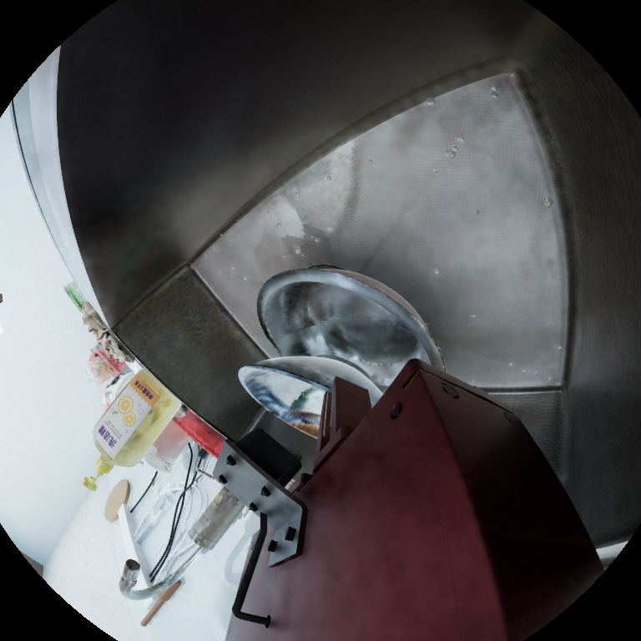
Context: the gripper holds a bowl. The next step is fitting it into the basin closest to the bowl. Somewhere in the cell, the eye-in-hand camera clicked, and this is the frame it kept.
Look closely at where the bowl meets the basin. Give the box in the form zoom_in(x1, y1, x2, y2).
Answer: zoom_in(170, 150, 520, 500)
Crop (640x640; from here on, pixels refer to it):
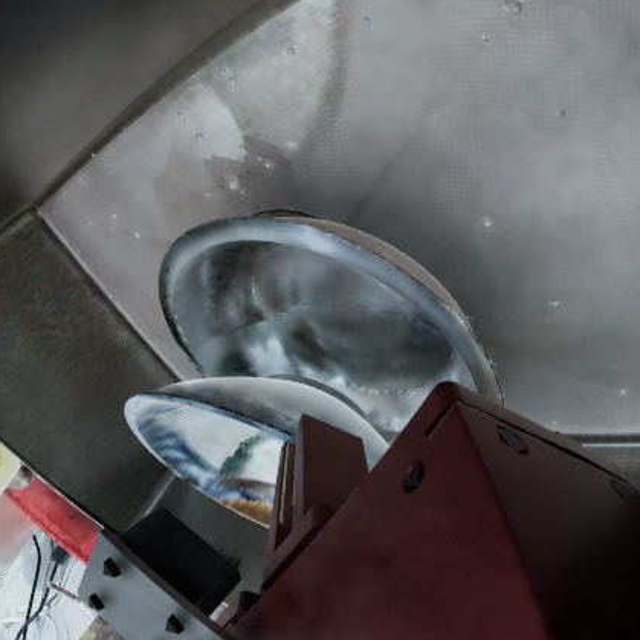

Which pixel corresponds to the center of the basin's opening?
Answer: (312, 379)

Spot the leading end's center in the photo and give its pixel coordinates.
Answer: (313, 411)

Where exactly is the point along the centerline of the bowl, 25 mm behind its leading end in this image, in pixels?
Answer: (294, 450)

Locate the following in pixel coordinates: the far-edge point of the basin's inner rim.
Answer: (282, 435)

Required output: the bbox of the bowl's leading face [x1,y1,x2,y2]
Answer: [258, 374, 370, 442]

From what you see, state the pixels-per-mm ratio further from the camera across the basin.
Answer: 0.8

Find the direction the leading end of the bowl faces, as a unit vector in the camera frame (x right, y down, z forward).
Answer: [0.41, -0.72, 0.56]

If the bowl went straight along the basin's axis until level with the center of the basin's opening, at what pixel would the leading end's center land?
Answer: (331, 379)

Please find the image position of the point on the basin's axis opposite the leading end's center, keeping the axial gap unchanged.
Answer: (294, 410)

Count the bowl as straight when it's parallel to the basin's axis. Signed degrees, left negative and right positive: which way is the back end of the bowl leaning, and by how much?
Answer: +5°

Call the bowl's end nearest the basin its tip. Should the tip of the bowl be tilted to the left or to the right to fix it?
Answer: The tip should be tilted to the right.

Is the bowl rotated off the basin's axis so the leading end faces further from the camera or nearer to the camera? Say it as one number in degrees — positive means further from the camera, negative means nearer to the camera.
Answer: -1

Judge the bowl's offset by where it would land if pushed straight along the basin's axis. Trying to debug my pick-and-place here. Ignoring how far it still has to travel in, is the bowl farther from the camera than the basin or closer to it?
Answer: Closer

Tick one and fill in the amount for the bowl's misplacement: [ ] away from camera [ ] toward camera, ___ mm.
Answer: Toward camera, 10.7 mm
